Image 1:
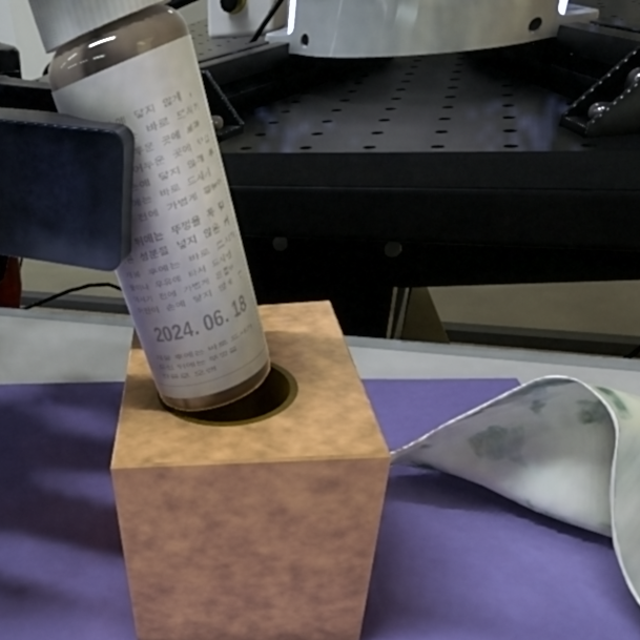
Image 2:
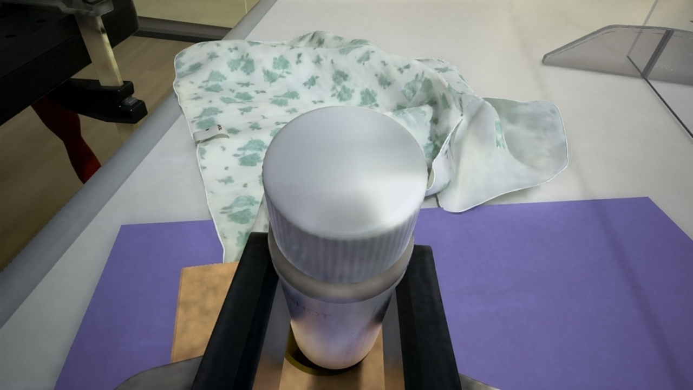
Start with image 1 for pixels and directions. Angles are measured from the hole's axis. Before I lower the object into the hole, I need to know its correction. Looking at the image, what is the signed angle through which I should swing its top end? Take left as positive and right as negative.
-13.8°
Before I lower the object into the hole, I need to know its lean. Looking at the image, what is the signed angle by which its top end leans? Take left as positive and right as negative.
13.8°
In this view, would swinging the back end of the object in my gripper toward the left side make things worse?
Yes
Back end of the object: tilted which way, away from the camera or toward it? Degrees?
Away from the camera, 4.0°
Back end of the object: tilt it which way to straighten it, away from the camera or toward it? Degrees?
Toward the camera, 4.0°
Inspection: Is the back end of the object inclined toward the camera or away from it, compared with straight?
The back end is inclined 4.0° away from the camera.
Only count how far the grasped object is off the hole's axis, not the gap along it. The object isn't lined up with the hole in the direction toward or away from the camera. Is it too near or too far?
Too near
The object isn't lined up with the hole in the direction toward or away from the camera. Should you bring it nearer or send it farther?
Farther
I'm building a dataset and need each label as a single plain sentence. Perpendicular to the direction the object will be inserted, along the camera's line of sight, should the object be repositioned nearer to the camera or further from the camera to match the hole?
It should be repositioned further from the camera.
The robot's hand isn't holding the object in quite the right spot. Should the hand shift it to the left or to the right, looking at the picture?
It should shift it to the right.
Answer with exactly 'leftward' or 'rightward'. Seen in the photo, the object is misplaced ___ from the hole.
leftward
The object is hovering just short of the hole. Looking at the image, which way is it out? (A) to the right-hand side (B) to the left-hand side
B
